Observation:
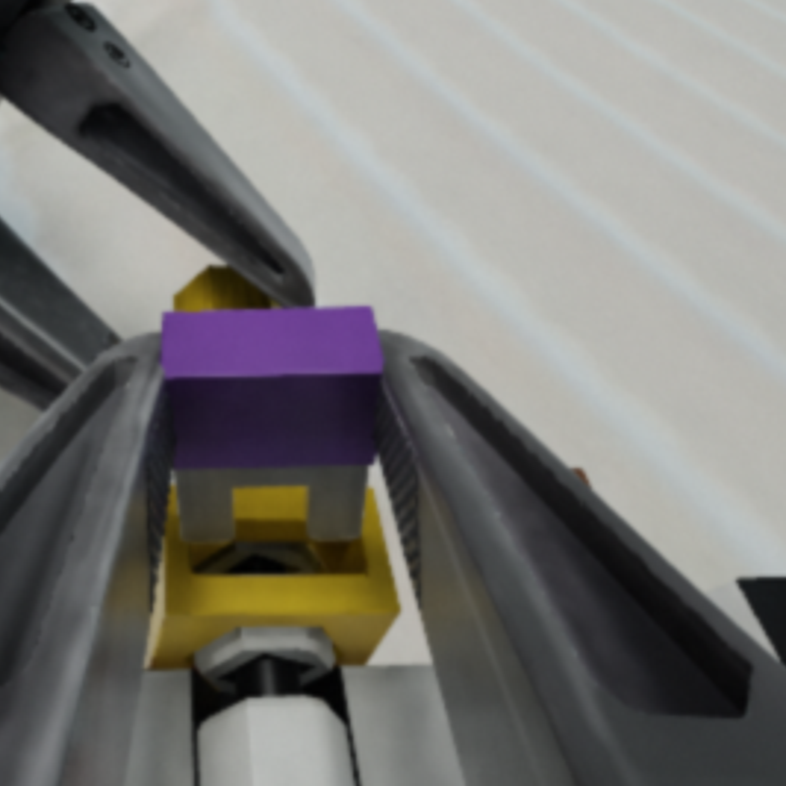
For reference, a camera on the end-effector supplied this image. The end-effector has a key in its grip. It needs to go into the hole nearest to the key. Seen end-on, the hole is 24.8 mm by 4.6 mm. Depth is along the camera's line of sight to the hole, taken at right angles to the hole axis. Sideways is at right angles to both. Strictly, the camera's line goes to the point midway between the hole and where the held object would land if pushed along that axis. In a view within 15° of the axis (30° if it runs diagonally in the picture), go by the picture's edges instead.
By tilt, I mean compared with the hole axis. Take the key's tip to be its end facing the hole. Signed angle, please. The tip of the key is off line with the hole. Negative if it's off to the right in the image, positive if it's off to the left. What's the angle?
-10°
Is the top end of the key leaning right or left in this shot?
Left.
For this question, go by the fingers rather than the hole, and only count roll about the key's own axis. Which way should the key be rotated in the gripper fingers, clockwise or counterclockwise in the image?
Clockwise
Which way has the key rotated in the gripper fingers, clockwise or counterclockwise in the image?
Counterclockwise
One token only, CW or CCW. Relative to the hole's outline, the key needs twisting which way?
CCW
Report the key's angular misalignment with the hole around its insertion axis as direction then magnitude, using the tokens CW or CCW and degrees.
CW 3
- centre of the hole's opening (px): [278, 547]
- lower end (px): [270, 534]
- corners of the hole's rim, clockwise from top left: [189, 520], [358, 521], [369, 575], [191, 575]
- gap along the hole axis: 3.2 mm
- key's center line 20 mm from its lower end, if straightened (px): [302, 456]
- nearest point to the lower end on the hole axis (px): [283, 536]
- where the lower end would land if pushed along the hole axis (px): [265, 545]
